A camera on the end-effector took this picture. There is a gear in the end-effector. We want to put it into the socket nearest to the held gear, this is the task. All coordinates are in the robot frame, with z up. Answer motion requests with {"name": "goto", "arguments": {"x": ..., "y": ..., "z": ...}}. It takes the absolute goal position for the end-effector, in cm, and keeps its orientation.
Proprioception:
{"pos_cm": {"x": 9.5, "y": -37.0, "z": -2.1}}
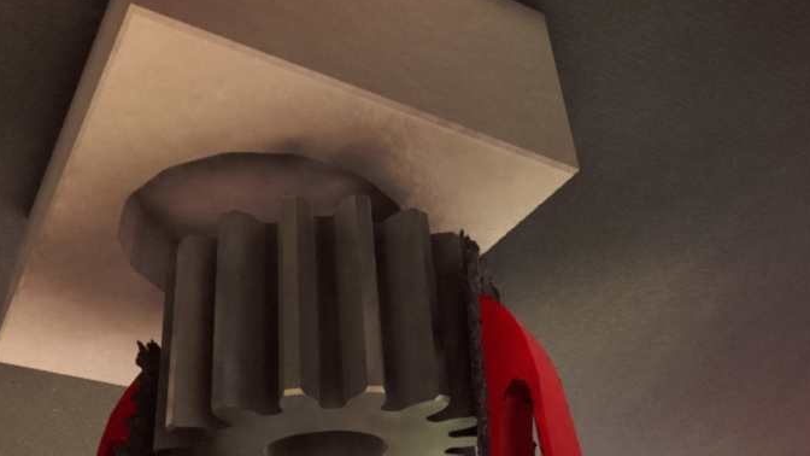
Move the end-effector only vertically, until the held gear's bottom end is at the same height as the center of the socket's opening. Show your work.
Now at {"x": 9.5, "y": -37.0, "z": -2.1}
Move by {"x": 0.0, "y": 0.0, "z": -0.8}
x: 9.5 + 0.0 = 9.5
y: -37.0 + 0.0 = -37.0
z: -2.1 - 0.8 = -2.9
Final answer: {"name": "goto", "arguments": {"x": 9.5, "y": -37.0, "z": -2.9}}
